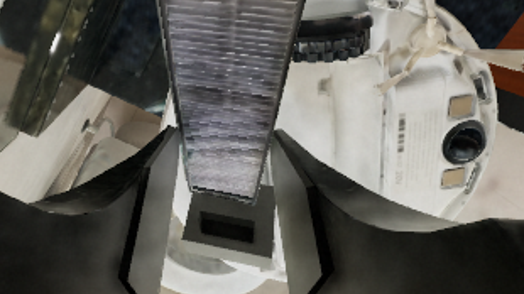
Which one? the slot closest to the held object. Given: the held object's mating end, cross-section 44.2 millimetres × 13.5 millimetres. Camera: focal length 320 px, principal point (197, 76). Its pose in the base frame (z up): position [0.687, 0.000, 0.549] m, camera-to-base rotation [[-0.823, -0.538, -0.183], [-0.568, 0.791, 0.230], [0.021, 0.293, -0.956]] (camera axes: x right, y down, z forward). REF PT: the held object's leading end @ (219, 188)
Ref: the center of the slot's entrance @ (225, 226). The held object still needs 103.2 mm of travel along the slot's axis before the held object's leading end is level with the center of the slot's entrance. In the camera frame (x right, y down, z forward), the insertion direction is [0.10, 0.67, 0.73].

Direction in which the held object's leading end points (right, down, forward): [0.04, 0.67, 0.74]
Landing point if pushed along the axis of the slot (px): (225, 239)
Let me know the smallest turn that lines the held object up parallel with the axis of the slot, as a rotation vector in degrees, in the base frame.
[-1, 2, 3]
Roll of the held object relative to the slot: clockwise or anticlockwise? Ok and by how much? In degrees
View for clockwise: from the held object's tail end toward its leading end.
1° clockwise
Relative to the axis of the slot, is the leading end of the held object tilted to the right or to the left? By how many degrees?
3° left
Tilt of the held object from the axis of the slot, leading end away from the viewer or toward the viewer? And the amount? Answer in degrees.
0°
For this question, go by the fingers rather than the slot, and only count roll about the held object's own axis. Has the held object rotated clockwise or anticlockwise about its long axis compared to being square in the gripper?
Clockwise
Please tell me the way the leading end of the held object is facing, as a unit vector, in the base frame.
[-0.53, 0.68, -0.51]
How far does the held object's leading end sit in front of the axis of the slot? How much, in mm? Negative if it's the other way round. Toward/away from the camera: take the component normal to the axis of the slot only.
10
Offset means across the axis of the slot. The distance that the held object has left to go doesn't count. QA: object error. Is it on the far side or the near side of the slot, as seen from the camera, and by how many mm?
Near side, 10 mm
